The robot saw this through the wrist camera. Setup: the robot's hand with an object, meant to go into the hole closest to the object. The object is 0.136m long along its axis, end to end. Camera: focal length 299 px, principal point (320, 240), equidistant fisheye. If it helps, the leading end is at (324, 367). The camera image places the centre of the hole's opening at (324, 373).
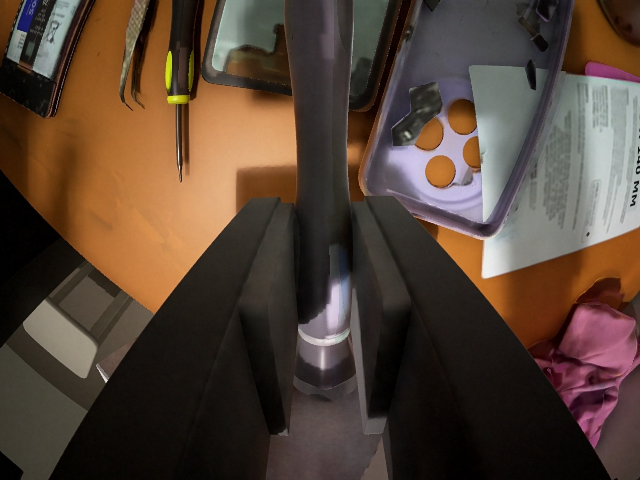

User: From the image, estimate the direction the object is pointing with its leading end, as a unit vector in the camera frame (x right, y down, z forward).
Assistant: [0.02, 0.91, 0.41]

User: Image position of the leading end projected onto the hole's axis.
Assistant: (326, 366)

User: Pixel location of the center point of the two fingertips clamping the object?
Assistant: (323, 257)

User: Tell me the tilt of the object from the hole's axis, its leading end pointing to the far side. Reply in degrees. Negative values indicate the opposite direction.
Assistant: -1

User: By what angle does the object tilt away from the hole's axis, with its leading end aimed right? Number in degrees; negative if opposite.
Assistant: 8

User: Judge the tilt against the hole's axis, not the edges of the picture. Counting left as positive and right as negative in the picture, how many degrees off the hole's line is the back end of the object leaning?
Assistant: 8°

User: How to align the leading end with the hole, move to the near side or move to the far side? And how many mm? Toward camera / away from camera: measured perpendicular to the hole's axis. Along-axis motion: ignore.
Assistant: far side, 1 mm

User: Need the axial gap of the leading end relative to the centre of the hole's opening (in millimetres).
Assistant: 4 mm

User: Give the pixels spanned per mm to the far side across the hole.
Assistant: 2.7

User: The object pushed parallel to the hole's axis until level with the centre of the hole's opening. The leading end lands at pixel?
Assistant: (323, 374)
